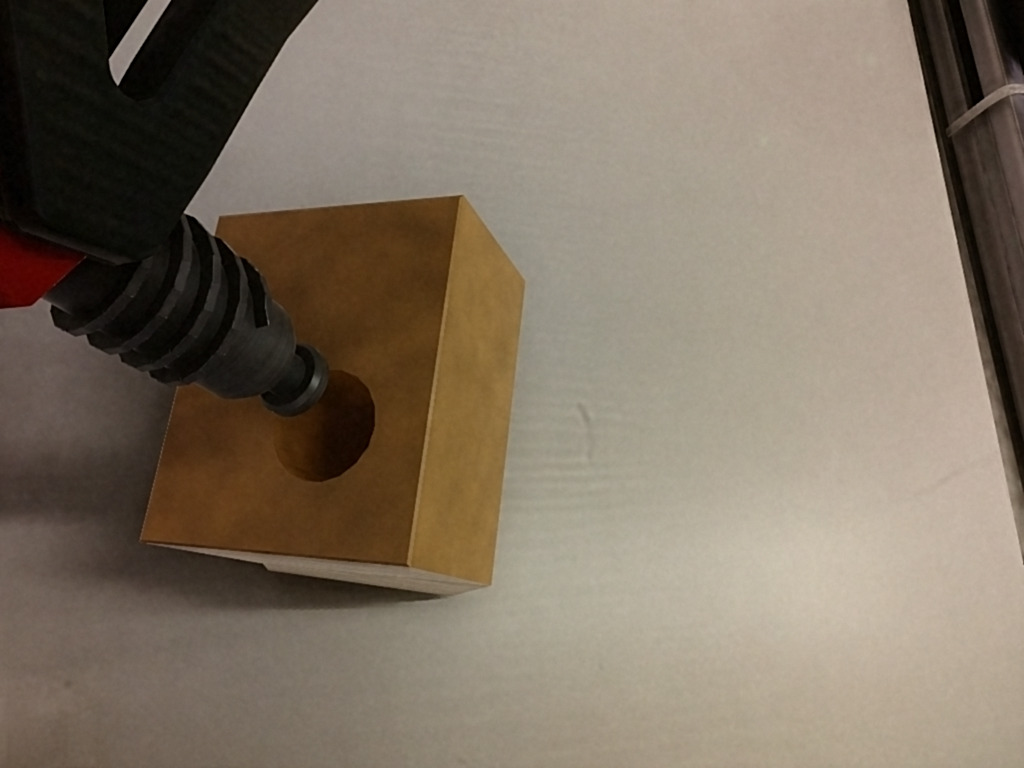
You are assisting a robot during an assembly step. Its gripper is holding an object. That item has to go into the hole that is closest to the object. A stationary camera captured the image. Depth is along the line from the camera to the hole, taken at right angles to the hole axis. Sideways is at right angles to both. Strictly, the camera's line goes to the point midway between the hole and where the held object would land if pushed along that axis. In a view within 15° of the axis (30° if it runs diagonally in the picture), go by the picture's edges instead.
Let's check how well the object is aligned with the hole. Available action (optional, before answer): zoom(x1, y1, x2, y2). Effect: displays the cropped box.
zoom(0, 60, 540, 600)
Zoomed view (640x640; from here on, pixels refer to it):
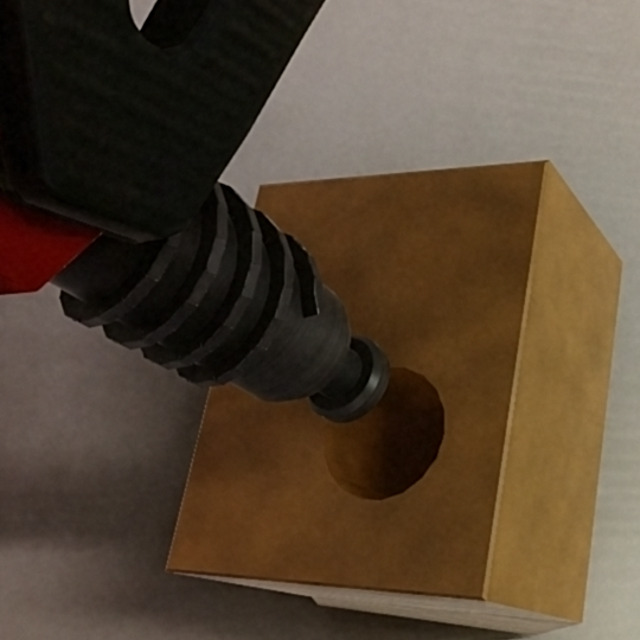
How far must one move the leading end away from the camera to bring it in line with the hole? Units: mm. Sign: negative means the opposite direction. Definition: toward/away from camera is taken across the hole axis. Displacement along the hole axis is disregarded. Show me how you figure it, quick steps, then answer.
Leading end at (355, 384), hole at (383, 432)
Gap along the axis ≈ 17.0 mm
Pushed straight in, it lands at (418, 418)
Its miss has a component of 24.9 px closer to the camera
Scale that way ≈ 5.44 px/mm
Offset = 24.9 / 5.44 = 4.6 mm
=> 4.6
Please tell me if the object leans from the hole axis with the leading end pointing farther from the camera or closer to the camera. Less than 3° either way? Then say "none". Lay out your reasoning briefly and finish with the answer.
If it were straight, the object would be seen about 39° from end-on
It's seen about 45° from end-on
Its rear end leans 45 - 39 = 6° farther from the camera, so its leading end points closer to the camera
=> Closer
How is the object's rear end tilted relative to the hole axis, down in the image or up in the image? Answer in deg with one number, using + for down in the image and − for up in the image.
-3
